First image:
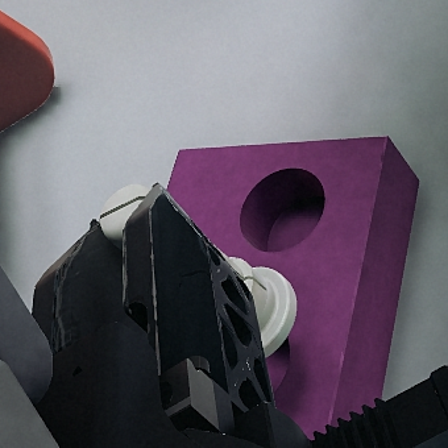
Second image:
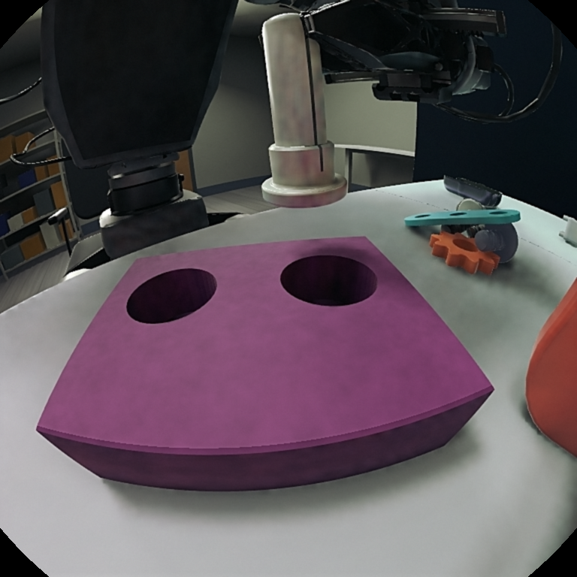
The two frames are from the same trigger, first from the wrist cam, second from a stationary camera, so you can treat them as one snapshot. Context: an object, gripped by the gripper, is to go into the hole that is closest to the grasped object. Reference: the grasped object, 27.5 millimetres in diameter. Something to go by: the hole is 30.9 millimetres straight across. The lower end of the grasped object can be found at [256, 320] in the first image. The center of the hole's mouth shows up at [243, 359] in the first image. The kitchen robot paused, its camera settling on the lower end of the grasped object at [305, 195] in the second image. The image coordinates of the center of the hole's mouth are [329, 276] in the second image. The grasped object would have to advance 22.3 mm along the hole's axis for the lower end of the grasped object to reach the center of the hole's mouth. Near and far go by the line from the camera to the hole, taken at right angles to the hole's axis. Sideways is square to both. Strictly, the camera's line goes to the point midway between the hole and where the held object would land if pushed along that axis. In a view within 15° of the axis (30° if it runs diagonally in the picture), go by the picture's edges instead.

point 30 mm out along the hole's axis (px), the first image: [190, 321]
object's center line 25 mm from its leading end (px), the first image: [203, 276]
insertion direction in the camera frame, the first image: [0.53, 0.50, 0.68]
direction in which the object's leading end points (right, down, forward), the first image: [0.59, 0.56, 0.58]
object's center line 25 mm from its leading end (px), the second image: [299, 120]
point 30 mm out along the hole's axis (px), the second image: [332, 180]
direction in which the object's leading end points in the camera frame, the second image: [0.09, 0.77, 0.63]
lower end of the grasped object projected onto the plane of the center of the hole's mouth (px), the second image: [305, 256]
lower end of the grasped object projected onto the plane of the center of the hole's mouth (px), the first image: [292, 349]
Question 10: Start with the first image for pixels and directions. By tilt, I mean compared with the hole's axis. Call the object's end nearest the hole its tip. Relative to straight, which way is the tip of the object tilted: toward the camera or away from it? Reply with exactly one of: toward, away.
toward
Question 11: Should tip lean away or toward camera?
away
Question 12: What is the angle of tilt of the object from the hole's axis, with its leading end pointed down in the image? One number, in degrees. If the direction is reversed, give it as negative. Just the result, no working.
1
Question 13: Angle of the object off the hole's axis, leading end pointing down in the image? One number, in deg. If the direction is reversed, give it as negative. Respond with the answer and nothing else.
1
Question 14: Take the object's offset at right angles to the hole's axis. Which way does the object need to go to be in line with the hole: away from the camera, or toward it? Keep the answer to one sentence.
It needs to go away from the camera.
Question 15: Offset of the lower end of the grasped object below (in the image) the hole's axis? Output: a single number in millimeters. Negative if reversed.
-11.0
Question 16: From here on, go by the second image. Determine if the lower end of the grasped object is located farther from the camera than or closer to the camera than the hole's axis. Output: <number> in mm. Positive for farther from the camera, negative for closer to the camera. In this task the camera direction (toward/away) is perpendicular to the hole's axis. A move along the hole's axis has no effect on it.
14.2
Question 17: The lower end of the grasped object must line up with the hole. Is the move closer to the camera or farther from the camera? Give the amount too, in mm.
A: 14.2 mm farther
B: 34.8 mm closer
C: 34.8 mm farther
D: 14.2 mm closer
D
